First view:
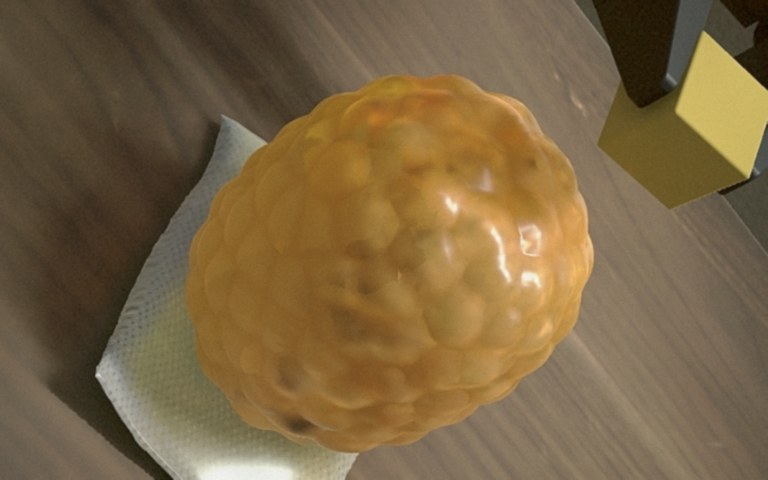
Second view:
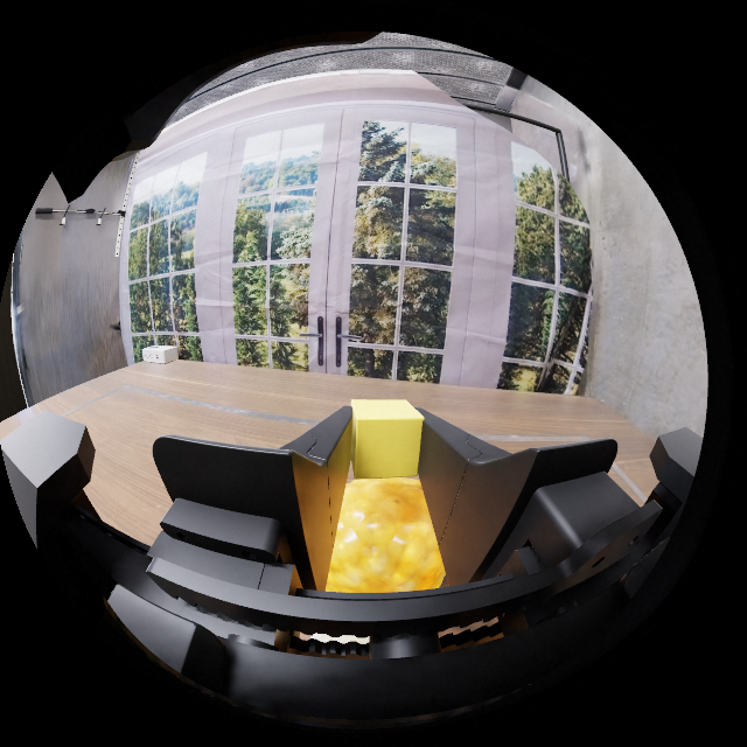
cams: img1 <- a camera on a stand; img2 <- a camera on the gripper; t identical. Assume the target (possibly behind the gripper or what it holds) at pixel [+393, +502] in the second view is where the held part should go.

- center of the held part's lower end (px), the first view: [647, 138]
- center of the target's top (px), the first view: [538, 166]
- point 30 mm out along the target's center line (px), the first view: [633, 114]
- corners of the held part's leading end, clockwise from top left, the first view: [625, 65], [696, 131], [669, 211], [595, 145]
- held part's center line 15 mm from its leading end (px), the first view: [694, 117]
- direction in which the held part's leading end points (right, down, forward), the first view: [-0.62, 0.27, 0.74]
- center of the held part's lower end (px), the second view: [381, 463]
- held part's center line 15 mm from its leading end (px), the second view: [383, 430]
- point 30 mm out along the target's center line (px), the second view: [400, 452]
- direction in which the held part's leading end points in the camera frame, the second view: [-0.05, 0.99, 0.16]
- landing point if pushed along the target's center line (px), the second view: [377, 506]
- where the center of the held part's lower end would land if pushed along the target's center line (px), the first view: [564, 182]
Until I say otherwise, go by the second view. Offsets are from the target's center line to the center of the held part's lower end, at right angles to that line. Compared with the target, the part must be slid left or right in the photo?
Right
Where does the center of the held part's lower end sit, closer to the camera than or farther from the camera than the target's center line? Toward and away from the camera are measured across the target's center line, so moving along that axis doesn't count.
closer
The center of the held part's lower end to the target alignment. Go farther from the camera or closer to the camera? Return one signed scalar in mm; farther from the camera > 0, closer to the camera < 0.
3.9
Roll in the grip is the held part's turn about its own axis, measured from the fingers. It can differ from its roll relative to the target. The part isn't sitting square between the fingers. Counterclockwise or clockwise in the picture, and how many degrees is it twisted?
Counterclockwise, 6°
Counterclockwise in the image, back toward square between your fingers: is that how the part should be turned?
No
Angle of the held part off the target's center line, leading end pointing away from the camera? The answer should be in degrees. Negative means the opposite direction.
-7
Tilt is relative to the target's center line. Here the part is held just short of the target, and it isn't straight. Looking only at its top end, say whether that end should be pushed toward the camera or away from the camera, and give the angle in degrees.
Toward the camera, 7°
